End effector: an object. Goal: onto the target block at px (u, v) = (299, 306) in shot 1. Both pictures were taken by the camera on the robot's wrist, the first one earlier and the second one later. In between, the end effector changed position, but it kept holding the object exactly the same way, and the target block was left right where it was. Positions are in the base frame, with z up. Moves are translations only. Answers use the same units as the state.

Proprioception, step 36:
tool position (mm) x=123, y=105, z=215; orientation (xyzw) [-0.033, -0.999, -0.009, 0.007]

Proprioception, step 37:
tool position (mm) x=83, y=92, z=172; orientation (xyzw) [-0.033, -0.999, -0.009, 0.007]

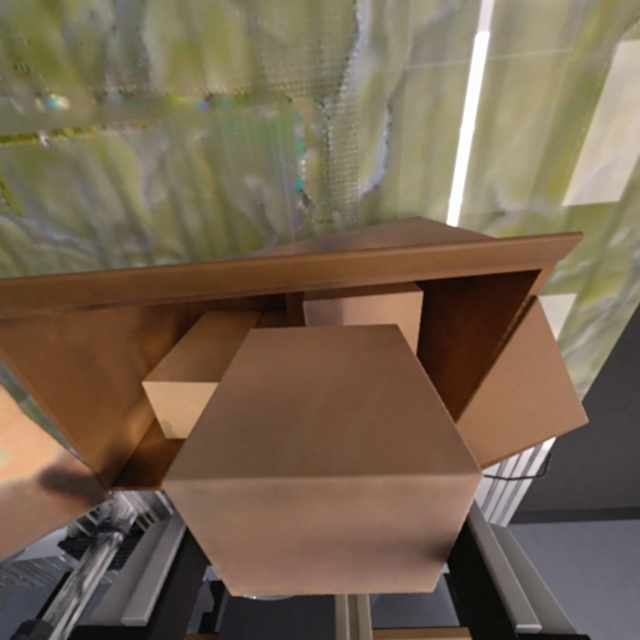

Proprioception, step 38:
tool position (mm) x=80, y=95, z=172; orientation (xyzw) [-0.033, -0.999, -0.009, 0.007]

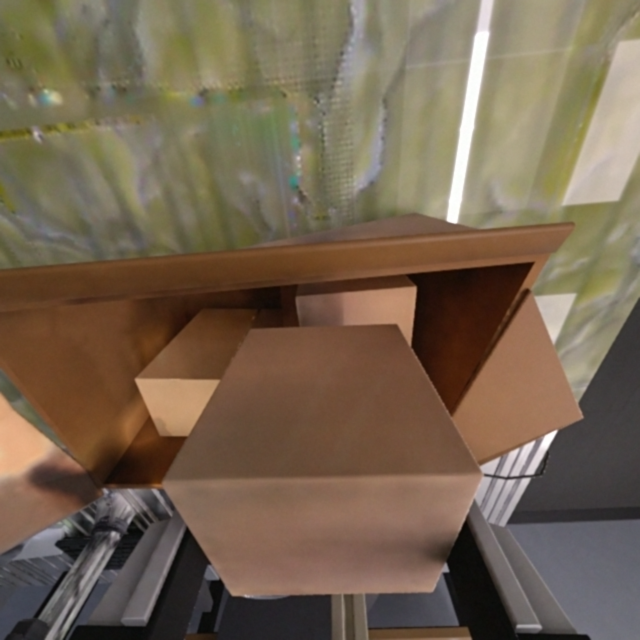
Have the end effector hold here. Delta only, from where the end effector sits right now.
x=0, y=0, z=0
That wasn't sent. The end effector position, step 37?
x=83, y=92, z=172
